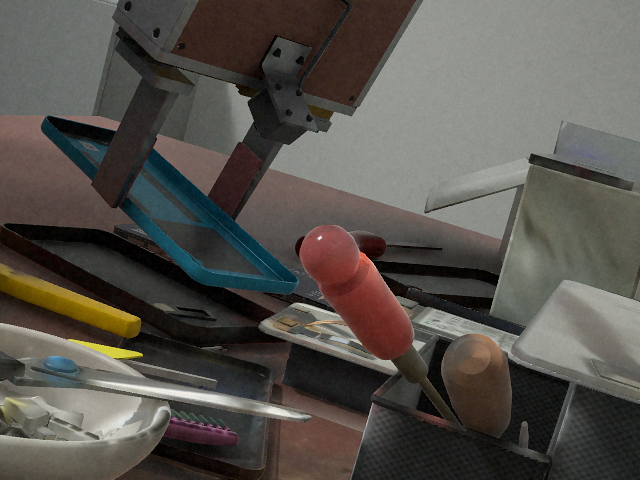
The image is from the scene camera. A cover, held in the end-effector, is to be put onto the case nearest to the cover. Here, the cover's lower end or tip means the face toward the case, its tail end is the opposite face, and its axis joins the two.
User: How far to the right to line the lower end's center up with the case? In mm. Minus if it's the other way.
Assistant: -1.6
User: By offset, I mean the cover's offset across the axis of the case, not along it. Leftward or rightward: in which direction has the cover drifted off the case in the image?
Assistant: Rightward
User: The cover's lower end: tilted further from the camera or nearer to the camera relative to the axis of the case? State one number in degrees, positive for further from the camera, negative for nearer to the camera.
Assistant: +8
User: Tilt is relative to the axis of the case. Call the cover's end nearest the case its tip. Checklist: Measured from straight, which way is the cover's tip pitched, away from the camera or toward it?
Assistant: The tip is pitched 8° away from the camera.
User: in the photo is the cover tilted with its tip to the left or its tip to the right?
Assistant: left
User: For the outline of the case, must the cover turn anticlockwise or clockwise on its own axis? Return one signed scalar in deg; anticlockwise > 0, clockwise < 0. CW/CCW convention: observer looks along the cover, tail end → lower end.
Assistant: +1
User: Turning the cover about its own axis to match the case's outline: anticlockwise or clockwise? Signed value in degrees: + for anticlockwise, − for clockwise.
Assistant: +1
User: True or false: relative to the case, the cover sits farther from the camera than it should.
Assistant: True
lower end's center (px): (162,209)
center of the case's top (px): (143,272)
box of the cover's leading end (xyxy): [34, 126, 297, 297]
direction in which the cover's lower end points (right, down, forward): [-0.47, 0.84, 0.27]
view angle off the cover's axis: 72°
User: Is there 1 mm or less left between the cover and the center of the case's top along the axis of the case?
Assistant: no
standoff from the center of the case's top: 33.8 mm
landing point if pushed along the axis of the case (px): (147,268)
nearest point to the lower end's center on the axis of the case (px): (158,212)
